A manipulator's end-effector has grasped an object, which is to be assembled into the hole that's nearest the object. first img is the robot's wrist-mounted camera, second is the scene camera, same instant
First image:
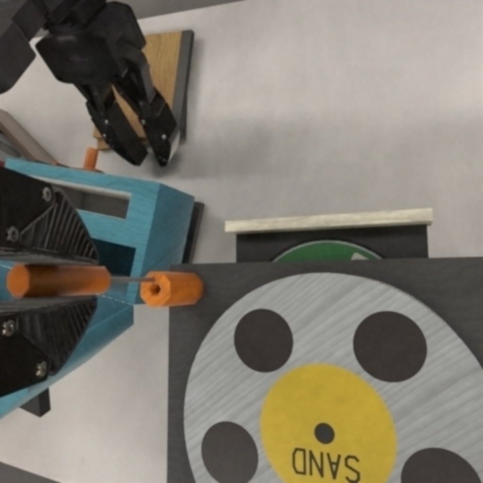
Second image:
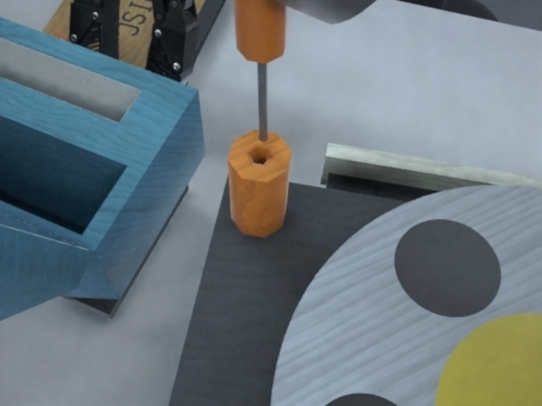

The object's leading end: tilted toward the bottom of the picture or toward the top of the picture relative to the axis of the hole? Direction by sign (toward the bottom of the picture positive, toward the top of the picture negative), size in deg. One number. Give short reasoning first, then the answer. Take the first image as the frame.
Leading end at [154, 279]
50 mm back along its center line: [98, 280]
If it were straight, that would be at [100, 278]
The difference has a component of 1.4 px toward the bottom of the picture
At about 1.93 px/mm, that's 1.4 / 1.93 = 0.7 mm
Its back end leans asin(0.7 / 50) = 1° that way, so its leading end points toward the top of the picture
Answer: -1

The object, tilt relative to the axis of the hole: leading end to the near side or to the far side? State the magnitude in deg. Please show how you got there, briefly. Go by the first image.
If it were straight, the object would be seen about 33° from end-on
It's seen about 35° from end-on
Its back end leans 35 - 33 = 2° to the far side, so its leading end points to the near side
Answer: 2° to the near side
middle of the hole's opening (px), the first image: [155, 289]
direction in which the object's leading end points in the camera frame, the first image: [0.40, 0.08, 0.92]
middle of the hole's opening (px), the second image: [259, 155]
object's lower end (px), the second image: [263, 139]
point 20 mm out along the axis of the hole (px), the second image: [260, 121]
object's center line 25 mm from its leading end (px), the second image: [262, 96]
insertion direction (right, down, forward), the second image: [-0.03, 0.49, 0.87]
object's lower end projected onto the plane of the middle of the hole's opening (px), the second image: [263, 141]
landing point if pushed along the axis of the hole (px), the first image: [155, 279]
